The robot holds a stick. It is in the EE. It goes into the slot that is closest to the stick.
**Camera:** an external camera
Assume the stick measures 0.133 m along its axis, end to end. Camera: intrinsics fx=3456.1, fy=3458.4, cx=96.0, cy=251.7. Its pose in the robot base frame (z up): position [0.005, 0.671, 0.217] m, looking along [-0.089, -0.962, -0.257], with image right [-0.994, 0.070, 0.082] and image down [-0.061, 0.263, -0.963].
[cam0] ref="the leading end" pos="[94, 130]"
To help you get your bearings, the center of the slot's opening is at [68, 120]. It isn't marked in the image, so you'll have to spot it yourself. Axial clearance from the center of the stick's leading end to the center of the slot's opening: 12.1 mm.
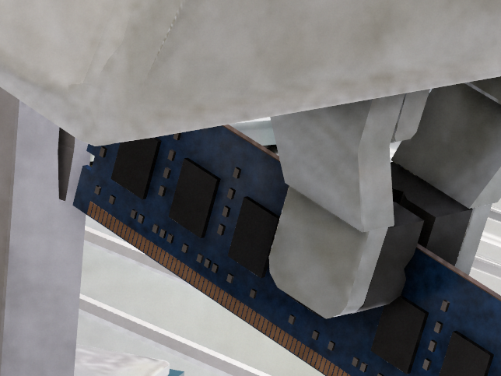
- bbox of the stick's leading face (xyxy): [72, 53, 116, 205]
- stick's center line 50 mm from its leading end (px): [290, 258]
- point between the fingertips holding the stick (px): [361, 293]
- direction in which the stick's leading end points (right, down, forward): [-0.67, -0.45, 0.59]
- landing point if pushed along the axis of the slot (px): [52, 115]

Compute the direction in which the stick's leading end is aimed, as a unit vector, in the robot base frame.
[0.64, -0.73, 0.23]

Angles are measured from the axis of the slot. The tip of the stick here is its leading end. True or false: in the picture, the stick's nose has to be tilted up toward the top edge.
False

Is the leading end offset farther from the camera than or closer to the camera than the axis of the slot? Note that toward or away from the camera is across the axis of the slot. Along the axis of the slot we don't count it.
closer

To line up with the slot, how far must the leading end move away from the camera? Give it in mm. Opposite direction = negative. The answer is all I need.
3.9

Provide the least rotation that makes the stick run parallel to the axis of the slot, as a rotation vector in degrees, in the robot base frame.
[11, 8, -6]

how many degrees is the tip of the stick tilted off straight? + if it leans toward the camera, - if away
+11°

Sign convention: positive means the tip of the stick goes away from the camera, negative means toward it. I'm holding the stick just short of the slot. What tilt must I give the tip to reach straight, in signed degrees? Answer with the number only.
11

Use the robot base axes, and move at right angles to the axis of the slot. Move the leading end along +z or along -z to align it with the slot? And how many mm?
-z, 1.2 mm
